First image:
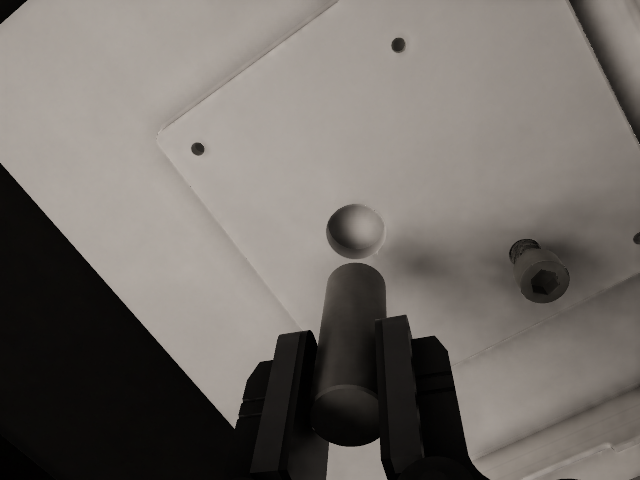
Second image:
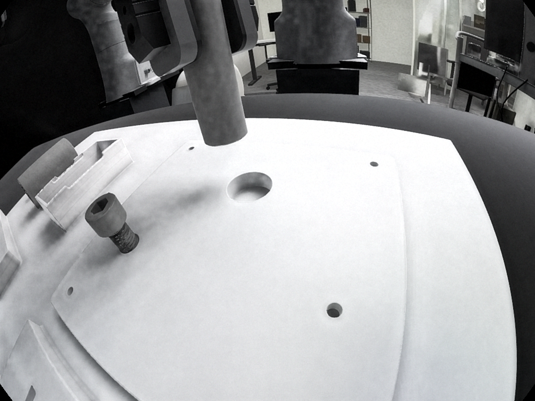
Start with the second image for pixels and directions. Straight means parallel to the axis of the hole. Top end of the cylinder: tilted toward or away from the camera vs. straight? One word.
away
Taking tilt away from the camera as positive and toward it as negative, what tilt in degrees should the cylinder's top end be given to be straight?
-4°
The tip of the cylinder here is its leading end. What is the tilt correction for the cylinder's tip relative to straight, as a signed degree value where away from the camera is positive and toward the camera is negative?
+4°
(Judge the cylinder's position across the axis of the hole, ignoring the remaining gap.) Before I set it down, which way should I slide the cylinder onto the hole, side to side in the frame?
Right
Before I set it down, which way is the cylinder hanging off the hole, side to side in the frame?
Left
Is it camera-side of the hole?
No.
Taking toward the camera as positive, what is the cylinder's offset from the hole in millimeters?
-8 mm
